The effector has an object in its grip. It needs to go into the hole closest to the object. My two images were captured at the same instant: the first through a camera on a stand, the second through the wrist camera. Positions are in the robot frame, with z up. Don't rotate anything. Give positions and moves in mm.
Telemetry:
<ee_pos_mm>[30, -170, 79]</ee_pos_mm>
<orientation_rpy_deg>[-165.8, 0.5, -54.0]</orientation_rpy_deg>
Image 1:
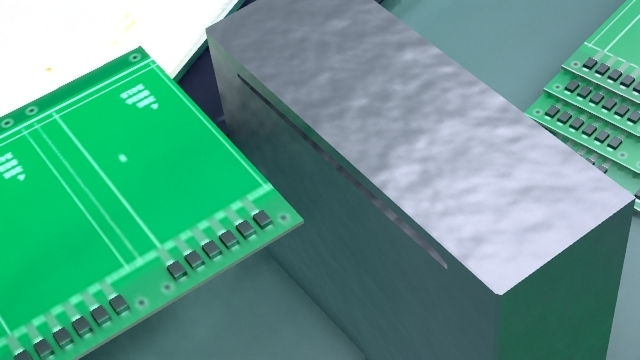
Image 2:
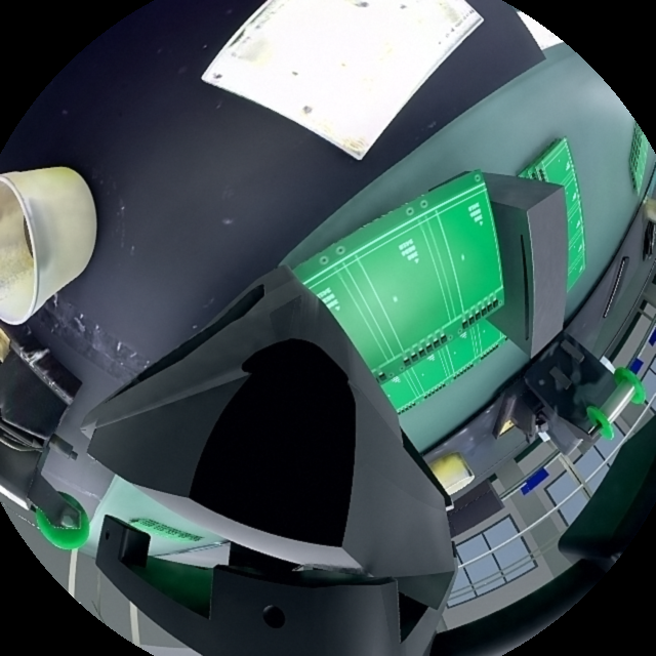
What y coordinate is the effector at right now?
-170 mm
